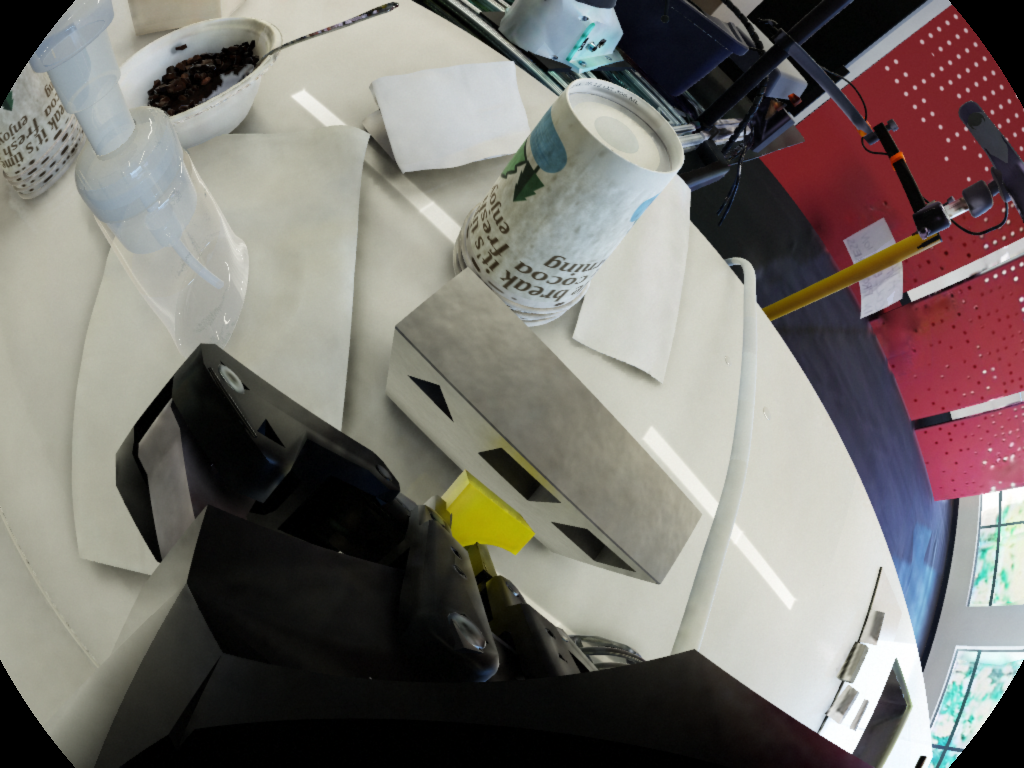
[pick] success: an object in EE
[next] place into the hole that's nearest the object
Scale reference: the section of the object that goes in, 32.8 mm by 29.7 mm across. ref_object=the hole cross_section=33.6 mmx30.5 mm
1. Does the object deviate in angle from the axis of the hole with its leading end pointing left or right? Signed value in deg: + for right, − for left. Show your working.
Leading end at (498, 498)
20 mm back along its center line: (463, 537)
If it were straight, that would be at (462, 538)
The difference has a component of 0.0 px right
At about 2.71 px/mm, that's 0.0 / 2.71 = 0.0 mm
Its tail end leans asin(0.0 / 20) = 0° that way
Final answer: 0
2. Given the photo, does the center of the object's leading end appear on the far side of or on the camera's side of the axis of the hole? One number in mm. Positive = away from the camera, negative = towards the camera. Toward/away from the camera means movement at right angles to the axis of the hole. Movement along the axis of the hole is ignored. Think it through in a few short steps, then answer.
Leading end at (498, 498), hole at (516, 476)
Gap along the axis ≈ 11.4 mm
Pushed straight in, it lands at (517, 476)
Its miss has a component of 1.3 px towards the camera
Scale that way ≈ 0.63 px/mm
Offset = 1.3 / 0.63 = 2.1 mm
Final answer: -2.1
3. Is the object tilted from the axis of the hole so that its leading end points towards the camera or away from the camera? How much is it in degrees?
16° towards
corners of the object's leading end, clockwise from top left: (466, 466), (520, 511), (536, 534), (469, 481)
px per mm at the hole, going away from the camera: 0.6
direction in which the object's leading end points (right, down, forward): [0.65, -0.75, 0.14]
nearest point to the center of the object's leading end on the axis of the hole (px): (497, 498)
